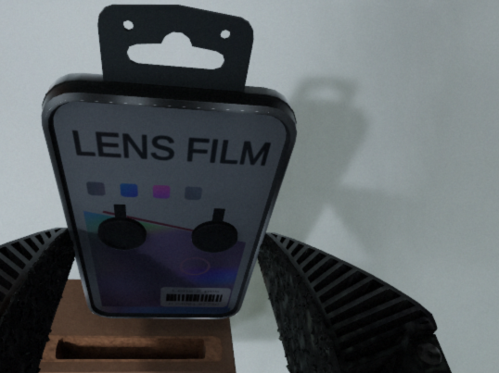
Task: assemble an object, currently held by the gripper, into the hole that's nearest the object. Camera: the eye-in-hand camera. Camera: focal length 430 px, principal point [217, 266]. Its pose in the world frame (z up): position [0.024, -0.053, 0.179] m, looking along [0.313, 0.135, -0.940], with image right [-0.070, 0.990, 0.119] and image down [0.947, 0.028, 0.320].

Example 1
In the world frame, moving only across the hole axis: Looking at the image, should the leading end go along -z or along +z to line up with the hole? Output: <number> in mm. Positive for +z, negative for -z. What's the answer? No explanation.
7

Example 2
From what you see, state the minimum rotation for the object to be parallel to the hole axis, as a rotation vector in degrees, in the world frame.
[0, -10, 0]

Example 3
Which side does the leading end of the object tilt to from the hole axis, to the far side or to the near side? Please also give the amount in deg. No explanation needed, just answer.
far side, 10°

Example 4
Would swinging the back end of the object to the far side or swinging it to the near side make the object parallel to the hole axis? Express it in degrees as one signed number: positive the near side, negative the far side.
-10

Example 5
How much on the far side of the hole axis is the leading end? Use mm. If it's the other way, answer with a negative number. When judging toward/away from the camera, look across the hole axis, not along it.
8

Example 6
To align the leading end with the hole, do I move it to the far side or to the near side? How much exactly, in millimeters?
near side, 8 mm

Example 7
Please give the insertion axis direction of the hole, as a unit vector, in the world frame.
[0.90, 0.00, -0.44]

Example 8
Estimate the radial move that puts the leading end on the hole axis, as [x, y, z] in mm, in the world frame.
[3.6, -12.0, 7.3]

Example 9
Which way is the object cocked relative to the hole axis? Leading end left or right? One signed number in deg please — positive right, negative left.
1

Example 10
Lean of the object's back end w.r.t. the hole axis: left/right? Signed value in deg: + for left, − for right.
1

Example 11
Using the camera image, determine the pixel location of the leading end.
[165, 310]

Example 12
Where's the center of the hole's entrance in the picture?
[132, 348]

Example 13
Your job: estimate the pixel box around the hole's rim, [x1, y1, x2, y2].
[53, 337, 206, 359]

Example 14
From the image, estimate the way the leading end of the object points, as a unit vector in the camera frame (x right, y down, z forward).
[-0.12, 0.57, 0.81]

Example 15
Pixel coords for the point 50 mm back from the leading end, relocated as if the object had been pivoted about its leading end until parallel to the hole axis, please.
[170, 203]

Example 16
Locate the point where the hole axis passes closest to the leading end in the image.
[131, 327]

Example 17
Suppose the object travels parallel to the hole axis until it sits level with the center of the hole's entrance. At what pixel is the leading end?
[164, 331]
